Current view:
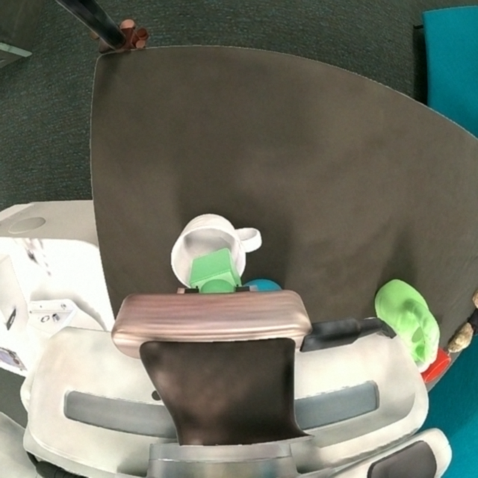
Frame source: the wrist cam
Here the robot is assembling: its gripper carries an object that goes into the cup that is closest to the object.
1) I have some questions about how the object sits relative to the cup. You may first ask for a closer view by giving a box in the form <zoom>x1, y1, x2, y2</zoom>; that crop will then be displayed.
<zoom>120, 180, 280, 340</zoom>
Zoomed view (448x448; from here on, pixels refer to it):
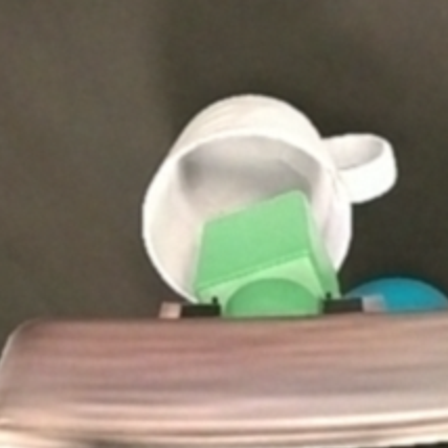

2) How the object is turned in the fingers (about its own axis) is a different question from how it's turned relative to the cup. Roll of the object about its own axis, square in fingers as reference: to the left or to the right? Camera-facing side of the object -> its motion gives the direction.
left

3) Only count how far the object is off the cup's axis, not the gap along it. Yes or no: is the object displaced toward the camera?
No

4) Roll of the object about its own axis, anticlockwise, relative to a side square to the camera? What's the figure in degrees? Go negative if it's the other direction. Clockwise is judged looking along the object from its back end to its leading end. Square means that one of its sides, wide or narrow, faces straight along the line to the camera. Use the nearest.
19
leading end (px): [270, 248]
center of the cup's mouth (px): [247, 229]
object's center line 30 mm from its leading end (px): [272, 307]
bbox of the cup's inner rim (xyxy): [149, 134, 345, 311]
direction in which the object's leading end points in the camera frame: [-0.10, -0.40, 0.91]
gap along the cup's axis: 0.8 mm
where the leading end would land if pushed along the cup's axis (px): [270, 247]
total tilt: 0 deg
